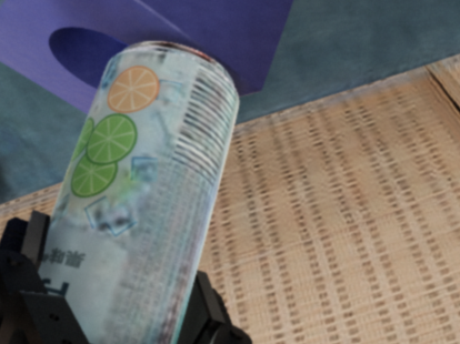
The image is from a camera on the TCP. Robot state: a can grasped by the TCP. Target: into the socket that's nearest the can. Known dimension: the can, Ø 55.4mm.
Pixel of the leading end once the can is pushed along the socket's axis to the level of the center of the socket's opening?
(178, 70)
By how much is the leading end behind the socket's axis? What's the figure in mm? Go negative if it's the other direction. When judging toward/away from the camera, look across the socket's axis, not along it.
-27.3
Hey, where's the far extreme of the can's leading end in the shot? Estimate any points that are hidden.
(159, 103)
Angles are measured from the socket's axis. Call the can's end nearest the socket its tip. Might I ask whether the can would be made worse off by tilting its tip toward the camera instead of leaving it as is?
No
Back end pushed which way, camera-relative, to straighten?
Away from the camera.
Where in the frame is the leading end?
(175, 78)
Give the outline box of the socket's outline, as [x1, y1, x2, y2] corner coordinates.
[49, 27, 166, 102]
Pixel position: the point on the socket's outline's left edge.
(48, 40)
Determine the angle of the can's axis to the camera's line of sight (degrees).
58.7°
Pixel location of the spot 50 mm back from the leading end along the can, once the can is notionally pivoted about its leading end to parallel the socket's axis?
(126, 187)
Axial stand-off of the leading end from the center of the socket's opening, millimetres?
3.8 mm
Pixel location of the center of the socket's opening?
(106, 67)
